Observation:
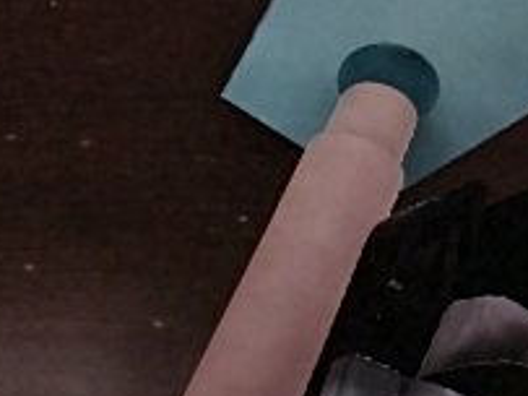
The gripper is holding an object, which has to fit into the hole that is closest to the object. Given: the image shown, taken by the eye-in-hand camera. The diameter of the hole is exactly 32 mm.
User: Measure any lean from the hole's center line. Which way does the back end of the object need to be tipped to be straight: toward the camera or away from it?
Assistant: The back end needs to be tipped toward the camera.

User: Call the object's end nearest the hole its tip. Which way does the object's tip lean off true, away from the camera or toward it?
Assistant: Toward

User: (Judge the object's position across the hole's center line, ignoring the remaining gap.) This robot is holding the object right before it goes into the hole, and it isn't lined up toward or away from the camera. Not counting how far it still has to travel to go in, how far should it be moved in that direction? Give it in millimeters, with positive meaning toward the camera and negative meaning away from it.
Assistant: +3 mm

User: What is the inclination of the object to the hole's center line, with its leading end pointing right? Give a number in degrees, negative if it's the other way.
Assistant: 4

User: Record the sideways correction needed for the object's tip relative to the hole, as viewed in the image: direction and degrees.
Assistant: Left, 4°
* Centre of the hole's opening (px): (386, 87)
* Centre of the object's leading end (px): (380, 107)
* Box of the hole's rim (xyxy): [337, 42, 439, 125]
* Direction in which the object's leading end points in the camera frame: [0.42, -0.89, 0.17]
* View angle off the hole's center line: 44°
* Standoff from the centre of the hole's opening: 5 mm
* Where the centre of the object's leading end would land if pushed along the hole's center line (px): (384, 95)
